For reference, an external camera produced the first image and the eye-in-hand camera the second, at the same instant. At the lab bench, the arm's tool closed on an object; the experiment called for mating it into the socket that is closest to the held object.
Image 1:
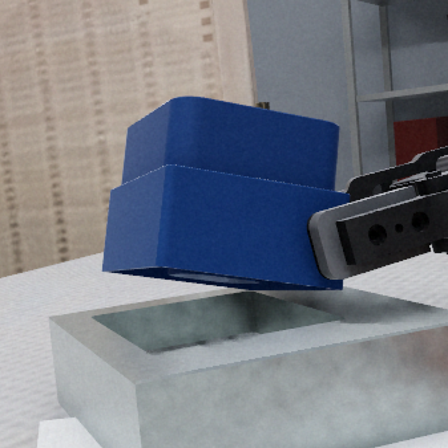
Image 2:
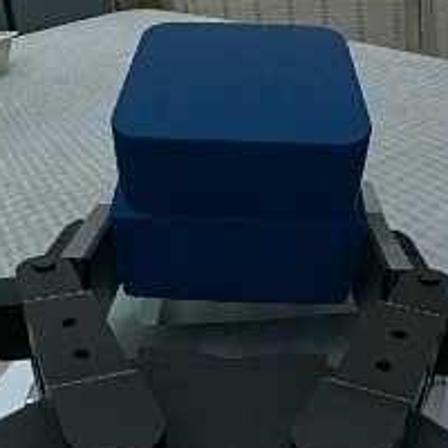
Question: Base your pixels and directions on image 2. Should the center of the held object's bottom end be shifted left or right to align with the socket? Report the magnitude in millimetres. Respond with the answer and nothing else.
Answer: 4 mm right
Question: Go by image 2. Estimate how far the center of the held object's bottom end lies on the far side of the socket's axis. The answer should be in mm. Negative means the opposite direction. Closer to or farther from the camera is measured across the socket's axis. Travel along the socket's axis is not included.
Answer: -1
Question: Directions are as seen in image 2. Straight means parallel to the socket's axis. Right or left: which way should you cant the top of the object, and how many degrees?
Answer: Left, 7 degrees
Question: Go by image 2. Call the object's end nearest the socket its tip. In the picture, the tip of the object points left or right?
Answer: left
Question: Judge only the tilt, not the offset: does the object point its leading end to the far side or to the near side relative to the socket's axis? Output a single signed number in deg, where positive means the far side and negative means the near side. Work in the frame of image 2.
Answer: 16
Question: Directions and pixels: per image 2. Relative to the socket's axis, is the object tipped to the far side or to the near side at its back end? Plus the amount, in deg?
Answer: 16° to the near side
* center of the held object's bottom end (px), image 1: (212, 280)
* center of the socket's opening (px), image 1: (207, 317)
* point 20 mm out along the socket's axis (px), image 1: (202, 261)
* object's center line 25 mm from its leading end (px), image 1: (219, 209)
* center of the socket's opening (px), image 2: (254, 253)
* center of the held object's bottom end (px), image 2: (238, 221)
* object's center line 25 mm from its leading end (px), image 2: (240, 160)
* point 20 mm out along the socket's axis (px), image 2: (248, 200)
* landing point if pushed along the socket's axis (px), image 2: (242, 257)
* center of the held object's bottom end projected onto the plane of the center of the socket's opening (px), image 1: (216, 318)
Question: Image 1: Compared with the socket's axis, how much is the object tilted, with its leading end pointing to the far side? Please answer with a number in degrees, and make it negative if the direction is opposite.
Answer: -13
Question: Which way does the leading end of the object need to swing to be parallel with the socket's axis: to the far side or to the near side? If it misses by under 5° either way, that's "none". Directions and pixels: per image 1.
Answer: far side
